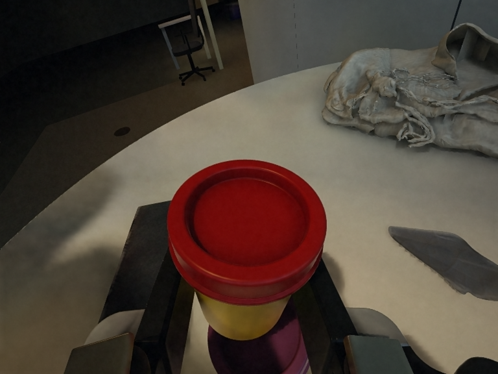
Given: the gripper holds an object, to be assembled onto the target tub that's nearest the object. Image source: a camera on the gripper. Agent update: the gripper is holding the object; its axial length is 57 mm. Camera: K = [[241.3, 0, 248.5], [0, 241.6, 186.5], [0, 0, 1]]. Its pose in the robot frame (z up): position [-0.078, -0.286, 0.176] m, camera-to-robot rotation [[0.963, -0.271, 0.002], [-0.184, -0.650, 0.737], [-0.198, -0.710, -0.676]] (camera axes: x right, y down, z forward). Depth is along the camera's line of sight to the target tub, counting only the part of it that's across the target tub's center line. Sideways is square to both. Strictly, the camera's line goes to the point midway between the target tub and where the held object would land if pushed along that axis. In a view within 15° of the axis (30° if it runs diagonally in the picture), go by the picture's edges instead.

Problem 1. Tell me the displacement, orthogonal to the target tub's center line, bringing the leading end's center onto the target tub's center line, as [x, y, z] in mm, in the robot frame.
[1.6, -9.4, 0.0]
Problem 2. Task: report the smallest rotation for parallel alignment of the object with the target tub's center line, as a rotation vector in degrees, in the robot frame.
[-4, -14, 0]
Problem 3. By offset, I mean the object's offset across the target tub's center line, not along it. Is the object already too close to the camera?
No
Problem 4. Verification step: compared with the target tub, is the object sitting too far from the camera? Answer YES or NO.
YES
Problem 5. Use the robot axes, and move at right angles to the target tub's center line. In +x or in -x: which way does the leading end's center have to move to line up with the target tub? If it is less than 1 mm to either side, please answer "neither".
+x
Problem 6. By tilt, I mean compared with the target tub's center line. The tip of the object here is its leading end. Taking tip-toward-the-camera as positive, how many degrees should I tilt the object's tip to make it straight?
8 degrees
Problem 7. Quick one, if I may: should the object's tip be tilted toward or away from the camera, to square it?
Toward
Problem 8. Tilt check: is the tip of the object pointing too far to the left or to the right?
left
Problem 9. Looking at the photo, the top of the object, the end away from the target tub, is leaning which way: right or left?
right
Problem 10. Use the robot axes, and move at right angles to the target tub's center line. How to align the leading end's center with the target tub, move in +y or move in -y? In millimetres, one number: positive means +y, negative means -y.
-9.4
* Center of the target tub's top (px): (257, 327)
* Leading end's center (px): (242, 293)
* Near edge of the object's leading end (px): (263, 335)
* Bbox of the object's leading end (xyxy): [200, 255, 284, 341]
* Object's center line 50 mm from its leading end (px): (247, 222)
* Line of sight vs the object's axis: 22°
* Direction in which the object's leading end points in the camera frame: [-0.04, 0.71, 0.70]
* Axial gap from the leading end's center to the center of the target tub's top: 16.0 mm
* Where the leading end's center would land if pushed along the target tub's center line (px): (249, 306)
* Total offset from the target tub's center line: 9.6 mm
